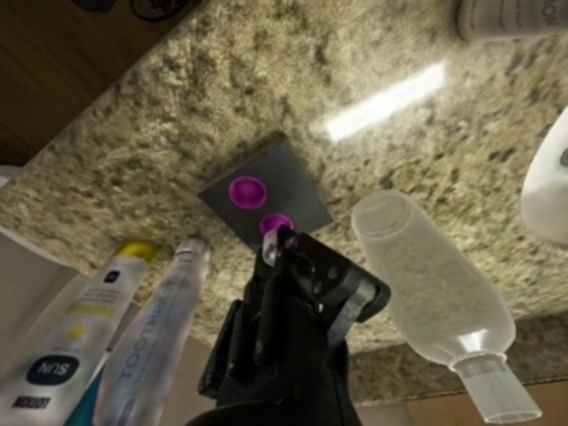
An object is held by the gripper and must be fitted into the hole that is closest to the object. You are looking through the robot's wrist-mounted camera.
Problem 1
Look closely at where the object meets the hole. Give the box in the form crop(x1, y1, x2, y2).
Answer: crop(200, 150, 320, 270)
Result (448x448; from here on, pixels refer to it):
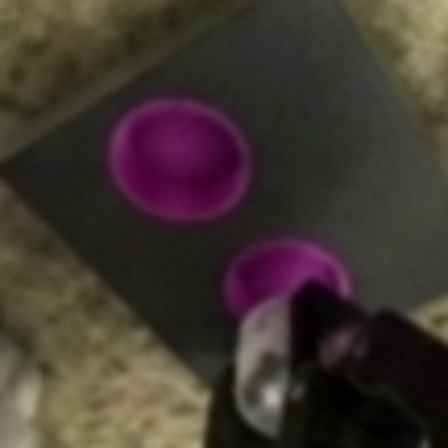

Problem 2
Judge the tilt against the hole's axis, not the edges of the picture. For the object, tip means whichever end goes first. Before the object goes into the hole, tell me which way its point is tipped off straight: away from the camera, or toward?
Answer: Away

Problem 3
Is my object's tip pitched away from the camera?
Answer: Yes.

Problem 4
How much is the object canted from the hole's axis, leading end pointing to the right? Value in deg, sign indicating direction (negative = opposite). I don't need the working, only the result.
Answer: -3

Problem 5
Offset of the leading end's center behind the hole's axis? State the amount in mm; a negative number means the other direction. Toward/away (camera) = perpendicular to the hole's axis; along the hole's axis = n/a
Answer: +2.6

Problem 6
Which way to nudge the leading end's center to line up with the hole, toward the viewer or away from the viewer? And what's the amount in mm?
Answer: toward, 2.6 mm

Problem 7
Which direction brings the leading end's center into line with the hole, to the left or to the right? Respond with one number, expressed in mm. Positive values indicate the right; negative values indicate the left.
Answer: -3.5
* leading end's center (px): (295,340)
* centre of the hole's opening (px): (285,290)
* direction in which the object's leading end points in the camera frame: [-0.04, -0.50, 0.86]
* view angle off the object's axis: 38°
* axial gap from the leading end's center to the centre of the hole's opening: 16.3 mm
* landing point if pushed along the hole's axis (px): (297,299)
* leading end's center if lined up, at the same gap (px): (282,332)
